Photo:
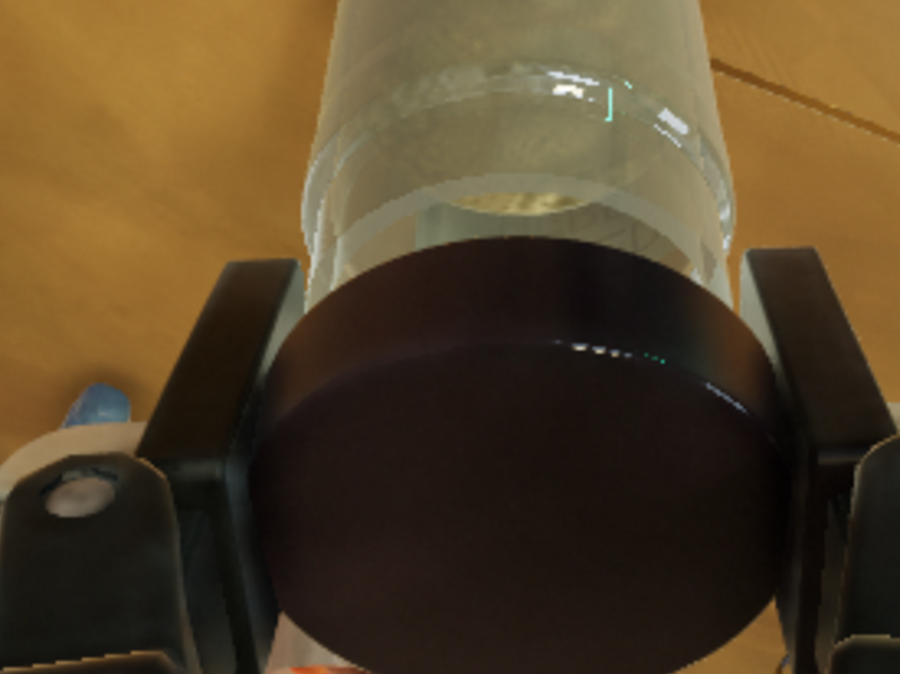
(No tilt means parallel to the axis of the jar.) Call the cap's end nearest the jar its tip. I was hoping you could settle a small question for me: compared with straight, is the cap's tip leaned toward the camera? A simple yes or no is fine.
No
